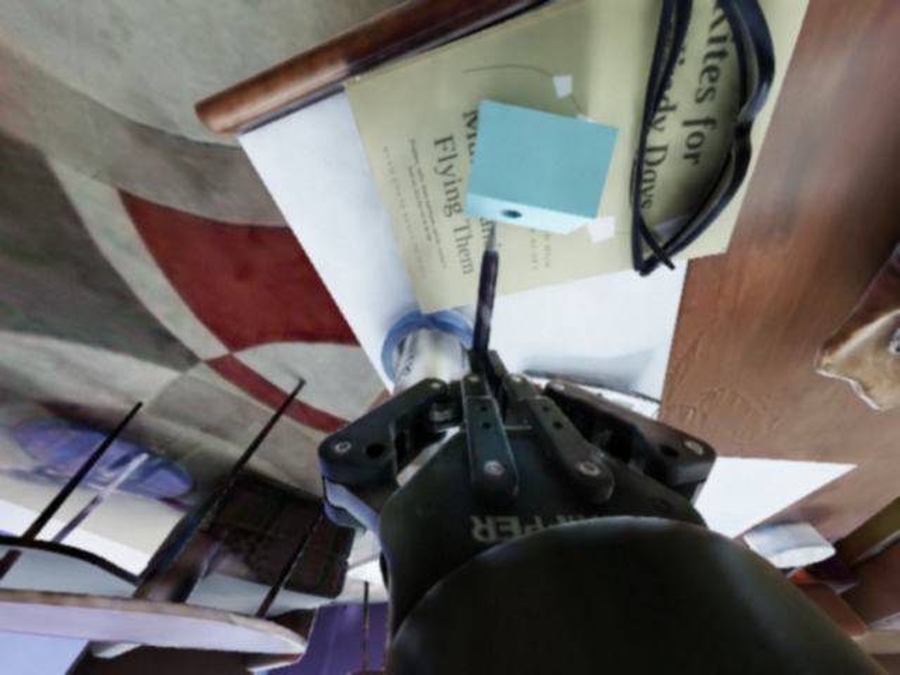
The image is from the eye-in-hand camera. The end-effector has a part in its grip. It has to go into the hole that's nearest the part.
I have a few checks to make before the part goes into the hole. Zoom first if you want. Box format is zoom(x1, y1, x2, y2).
zoom(430, 150, 580, 300)
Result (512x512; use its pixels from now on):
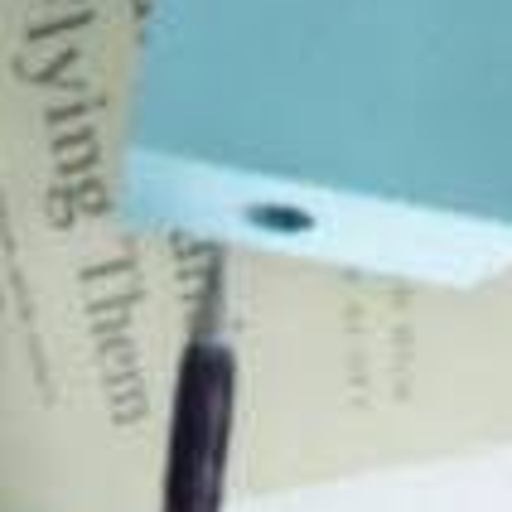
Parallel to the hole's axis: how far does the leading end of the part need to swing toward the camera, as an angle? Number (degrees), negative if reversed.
-14
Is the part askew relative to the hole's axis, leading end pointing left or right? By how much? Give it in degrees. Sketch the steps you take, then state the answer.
Leading end at [221, 238]
30 mm back along its center line: [199, 438]
If it were straight, that would be at [181, 437]
The difference has a component of 17.3 px right
At about 6.28 px/mm, that's 17.3 / 6.28 = 2.8 mm
Its back end leans asin(2.8 / 30) = 5° that way, so its leading end points left
=> left, 5°
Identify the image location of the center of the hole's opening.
[275, 218]
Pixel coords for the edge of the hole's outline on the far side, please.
[271, 230]
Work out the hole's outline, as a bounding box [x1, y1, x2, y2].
[236, 203, 314, 231]
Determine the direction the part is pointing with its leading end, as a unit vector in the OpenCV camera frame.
[0.06, -0.93, -0.37]
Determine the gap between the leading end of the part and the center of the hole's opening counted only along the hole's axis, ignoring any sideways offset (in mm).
3.0 mm
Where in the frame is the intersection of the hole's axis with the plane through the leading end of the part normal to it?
[270, 239]
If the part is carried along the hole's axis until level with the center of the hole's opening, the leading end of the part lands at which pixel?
[225, 217]
